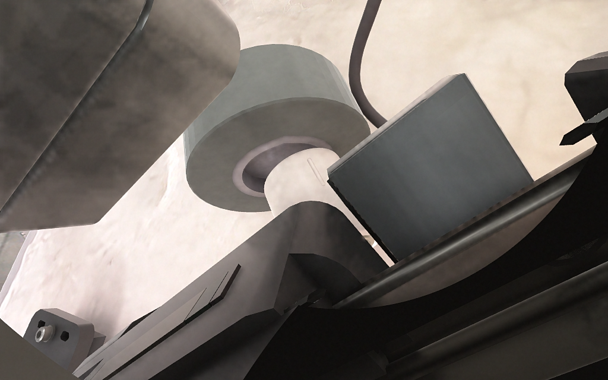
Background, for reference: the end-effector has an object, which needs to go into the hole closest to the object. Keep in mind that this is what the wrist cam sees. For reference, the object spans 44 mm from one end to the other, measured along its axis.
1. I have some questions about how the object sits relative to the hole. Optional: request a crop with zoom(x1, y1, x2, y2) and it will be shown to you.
zoom(200, 50, 390, 240)
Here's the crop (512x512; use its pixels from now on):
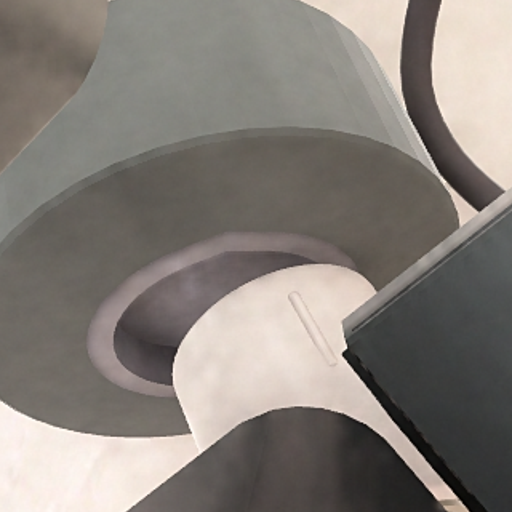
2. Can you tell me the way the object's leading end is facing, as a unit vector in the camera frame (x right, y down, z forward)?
[-0.39, -0.76, 0.53]
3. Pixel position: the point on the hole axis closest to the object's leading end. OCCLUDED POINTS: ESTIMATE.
[236, 352]
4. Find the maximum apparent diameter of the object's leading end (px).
223 px
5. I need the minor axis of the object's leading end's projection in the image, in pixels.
127 px
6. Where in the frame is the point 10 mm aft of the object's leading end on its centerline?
[298, 385]
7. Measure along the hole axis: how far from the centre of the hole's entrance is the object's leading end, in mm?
5.6 mm
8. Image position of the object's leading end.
[277, 345]
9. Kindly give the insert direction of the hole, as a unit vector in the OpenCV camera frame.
[-0.27, -0.85, 0.45]
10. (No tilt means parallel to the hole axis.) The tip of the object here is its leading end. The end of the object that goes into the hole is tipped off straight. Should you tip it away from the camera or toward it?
toward
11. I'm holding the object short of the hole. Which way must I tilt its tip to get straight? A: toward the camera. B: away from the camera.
A
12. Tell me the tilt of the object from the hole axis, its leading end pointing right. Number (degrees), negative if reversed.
-8
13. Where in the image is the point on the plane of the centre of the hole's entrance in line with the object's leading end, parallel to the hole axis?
[269, 320]
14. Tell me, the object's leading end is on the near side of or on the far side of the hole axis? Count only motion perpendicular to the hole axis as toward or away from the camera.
far side
